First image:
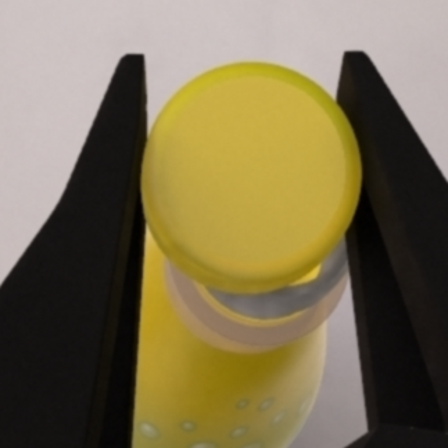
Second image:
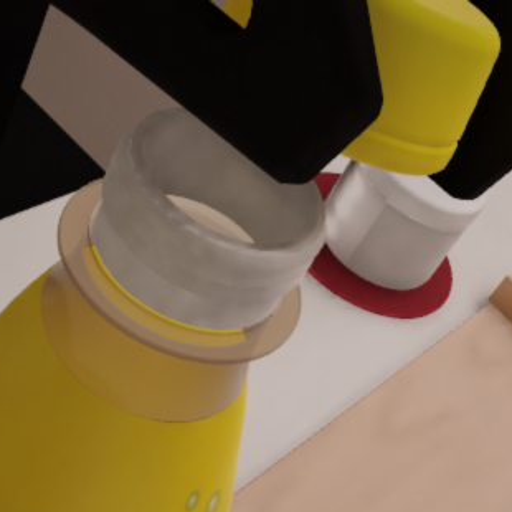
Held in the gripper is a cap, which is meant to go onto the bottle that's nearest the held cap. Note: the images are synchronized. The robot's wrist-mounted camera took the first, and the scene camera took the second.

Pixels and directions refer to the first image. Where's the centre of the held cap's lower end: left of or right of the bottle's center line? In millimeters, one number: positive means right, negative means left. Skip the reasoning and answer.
-8.4

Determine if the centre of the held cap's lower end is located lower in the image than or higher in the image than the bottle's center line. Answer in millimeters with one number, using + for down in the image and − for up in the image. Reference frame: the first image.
-0.3

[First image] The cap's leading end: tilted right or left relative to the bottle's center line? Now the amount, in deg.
right, 8°

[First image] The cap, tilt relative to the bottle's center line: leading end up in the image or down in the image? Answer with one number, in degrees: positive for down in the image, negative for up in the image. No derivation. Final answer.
-14

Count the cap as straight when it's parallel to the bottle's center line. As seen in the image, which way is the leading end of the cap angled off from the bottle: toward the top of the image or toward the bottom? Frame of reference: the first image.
top
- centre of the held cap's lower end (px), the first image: [245, 184]
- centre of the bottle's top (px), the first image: [281, 217]
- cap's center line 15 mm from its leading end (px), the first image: [252, 170]
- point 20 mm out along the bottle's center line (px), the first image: [313, 171]
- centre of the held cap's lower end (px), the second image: [329, 109]
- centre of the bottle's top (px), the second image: [232, 178]
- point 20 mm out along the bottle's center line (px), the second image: [301, 50]
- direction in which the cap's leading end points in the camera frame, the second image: [-0.48, 0.78, 0.41]
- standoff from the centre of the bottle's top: 11.9 mm
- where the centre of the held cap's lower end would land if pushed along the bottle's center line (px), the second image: [288, 179]
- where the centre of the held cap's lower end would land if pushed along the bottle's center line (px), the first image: [230, 211]
